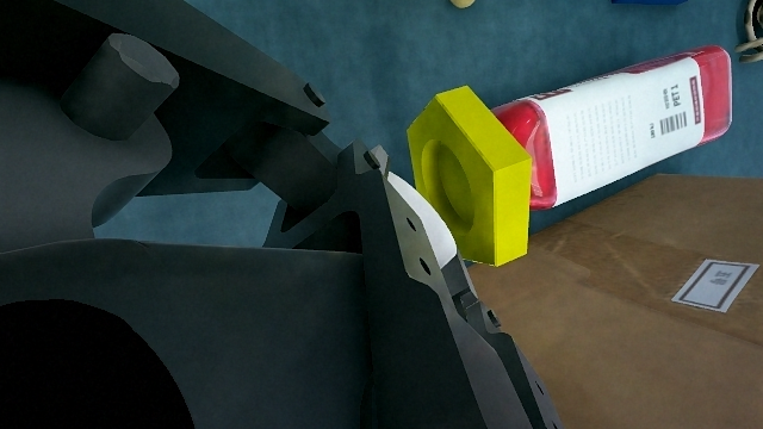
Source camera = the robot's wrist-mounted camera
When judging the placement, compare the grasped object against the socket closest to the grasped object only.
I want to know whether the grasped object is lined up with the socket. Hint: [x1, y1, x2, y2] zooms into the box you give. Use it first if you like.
[320, 50, 600, 330]
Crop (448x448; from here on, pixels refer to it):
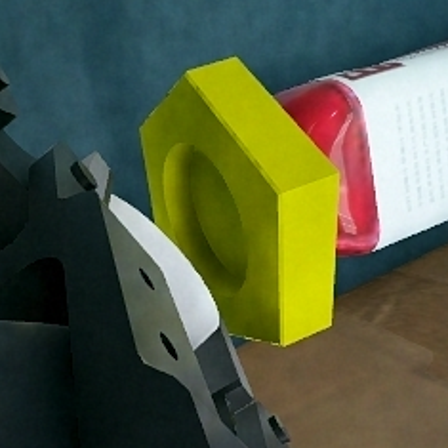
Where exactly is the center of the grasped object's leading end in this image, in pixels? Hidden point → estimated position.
[150, 262]
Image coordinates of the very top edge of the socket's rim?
[172, 147]
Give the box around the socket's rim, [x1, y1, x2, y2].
[163, 142, 247, 296]
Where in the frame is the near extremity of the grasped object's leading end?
[182, 253]
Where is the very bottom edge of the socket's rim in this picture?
[227, 296]
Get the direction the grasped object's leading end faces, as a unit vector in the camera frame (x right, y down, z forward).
[0.73, -0.65, 0.20]
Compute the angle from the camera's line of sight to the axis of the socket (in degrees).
66°
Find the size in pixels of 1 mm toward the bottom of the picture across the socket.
3.8
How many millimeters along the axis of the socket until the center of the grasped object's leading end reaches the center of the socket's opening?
21 mm
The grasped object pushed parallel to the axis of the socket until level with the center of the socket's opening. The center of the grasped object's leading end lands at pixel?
[228, 233]
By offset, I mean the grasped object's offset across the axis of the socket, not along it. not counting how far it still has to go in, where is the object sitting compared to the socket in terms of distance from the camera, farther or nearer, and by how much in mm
nearer, 13 mm
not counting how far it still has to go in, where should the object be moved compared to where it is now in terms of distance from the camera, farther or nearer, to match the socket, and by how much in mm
farther, 13 mm
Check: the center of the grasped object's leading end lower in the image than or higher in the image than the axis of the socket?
lower
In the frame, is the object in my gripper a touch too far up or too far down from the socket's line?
down
